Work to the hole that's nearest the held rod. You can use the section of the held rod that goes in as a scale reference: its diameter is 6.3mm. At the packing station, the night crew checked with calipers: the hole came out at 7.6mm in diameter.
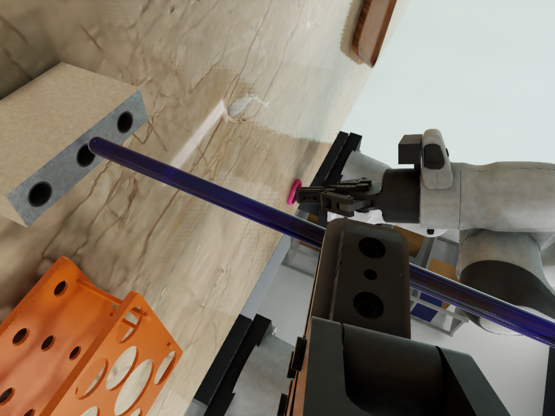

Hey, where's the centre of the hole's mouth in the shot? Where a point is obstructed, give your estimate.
x=86, y=155
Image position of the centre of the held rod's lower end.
x=91, y=142
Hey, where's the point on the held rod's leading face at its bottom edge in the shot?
x=87, y=150
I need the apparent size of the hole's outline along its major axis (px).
22
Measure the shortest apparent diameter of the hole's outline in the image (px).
16
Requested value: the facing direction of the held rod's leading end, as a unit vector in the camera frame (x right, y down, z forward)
[-0.90, -0.36, 0.25]
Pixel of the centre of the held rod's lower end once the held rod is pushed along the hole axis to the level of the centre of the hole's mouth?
x=85, y=140
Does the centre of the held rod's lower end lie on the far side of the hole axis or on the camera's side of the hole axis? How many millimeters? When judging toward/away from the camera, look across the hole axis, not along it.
2.8 mm to the camera's side
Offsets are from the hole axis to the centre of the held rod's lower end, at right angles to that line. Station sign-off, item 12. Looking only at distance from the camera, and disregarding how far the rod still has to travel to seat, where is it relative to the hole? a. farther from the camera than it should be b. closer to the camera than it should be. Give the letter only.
b
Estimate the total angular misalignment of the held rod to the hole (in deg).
1
